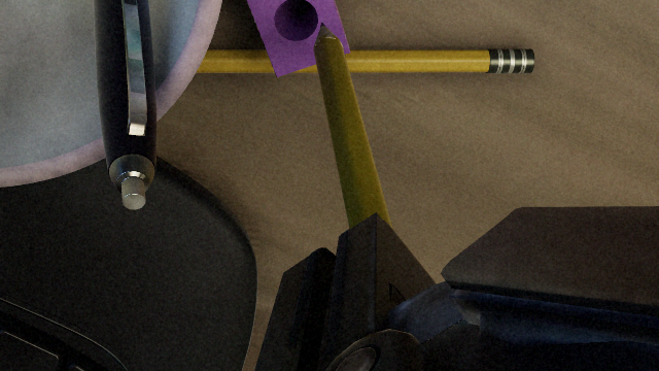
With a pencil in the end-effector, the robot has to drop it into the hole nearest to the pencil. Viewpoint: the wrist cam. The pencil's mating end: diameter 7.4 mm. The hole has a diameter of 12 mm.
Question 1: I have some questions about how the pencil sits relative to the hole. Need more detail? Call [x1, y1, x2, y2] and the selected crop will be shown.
[230, 0, 410, 180]
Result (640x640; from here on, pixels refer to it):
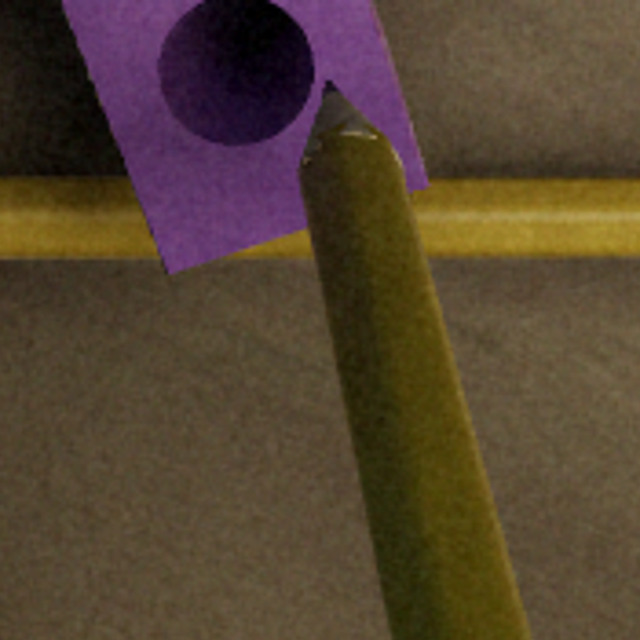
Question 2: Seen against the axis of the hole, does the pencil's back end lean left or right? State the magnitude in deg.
Right, 1 deg
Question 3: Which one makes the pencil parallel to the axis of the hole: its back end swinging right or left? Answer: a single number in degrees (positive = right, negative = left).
-1
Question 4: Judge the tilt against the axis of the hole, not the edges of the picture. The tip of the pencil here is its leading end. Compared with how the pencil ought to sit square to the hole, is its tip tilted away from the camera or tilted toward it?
Toward it
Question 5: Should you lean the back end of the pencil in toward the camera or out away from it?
toward
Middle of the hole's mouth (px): [236, 71]
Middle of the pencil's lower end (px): [328, 83]
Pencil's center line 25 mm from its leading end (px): [363, 229]
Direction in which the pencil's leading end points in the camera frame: [-0.10, -0.57, 0.82]
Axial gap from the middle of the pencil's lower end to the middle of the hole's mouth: 5.7 mm
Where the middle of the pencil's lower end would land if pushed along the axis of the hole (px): [323, 58]
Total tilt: 4 deg
